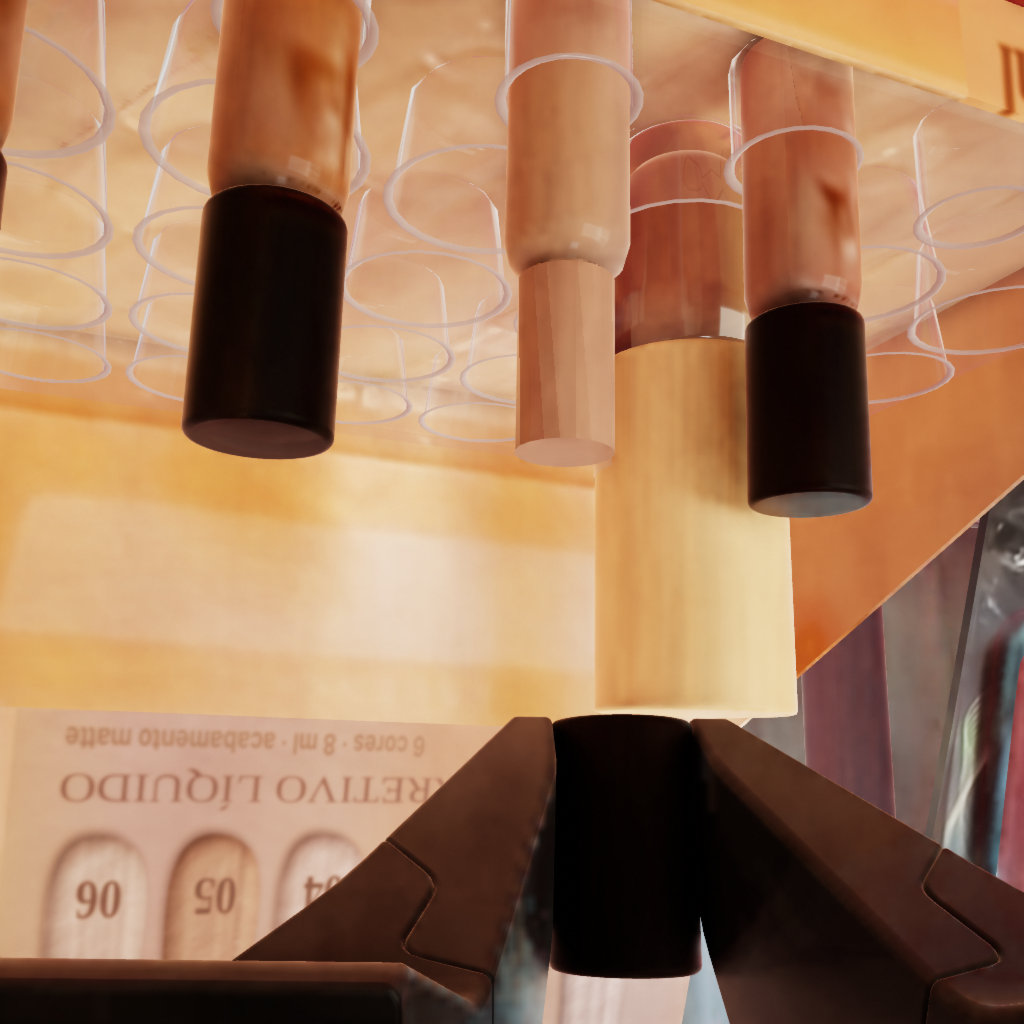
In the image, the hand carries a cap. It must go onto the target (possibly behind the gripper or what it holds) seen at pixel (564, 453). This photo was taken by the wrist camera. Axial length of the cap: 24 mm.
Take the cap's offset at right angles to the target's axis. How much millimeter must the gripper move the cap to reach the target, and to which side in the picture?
6.1 mm to the left
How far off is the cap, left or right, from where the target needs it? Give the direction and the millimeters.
6.1 mm right
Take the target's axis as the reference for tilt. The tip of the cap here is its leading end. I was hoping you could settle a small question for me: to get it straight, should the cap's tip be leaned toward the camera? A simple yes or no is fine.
Yes
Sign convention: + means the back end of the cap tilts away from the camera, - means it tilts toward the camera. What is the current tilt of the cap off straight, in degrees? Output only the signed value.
-5
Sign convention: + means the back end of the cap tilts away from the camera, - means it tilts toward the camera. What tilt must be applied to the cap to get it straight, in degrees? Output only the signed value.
+5
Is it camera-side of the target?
No.
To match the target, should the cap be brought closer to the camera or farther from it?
Closer
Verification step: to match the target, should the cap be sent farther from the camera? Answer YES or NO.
NO
